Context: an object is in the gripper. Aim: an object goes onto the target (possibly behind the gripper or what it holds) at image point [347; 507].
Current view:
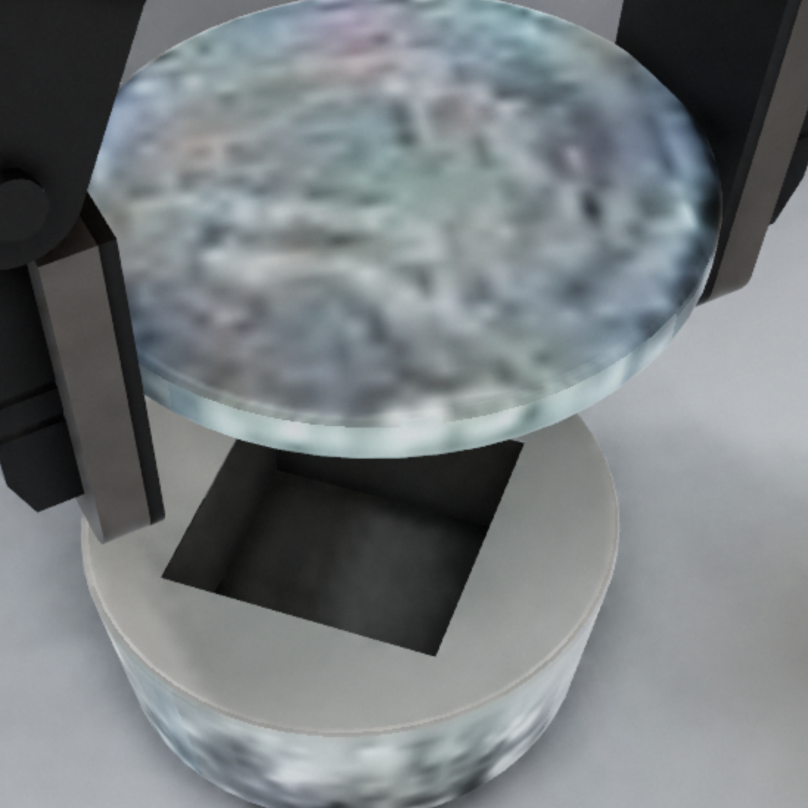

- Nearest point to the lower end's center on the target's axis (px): (341,316)
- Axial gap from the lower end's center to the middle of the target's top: 27.2 mm

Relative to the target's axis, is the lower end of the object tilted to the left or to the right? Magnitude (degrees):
0°

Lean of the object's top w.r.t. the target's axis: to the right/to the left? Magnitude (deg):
0°
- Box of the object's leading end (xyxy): [58, 31, 713, 463]
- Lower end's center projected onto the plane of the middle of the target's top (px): (380,421)
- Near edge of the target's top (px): (348,739)

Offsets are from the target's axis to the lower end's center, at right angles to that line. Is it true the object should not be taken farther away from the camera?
Yes

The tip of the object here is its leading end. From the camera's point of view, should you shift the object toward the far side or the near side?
The near side
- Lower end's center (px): (381,223)

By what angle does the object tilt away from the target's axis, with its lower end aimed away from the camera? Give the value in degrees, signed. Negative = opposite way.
-1

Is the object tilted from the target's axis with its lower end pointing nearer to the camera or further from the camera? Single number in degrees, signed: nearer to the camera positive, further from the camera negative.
1
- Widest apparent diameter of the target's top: 542 px
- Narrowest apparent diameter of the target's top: 419 px
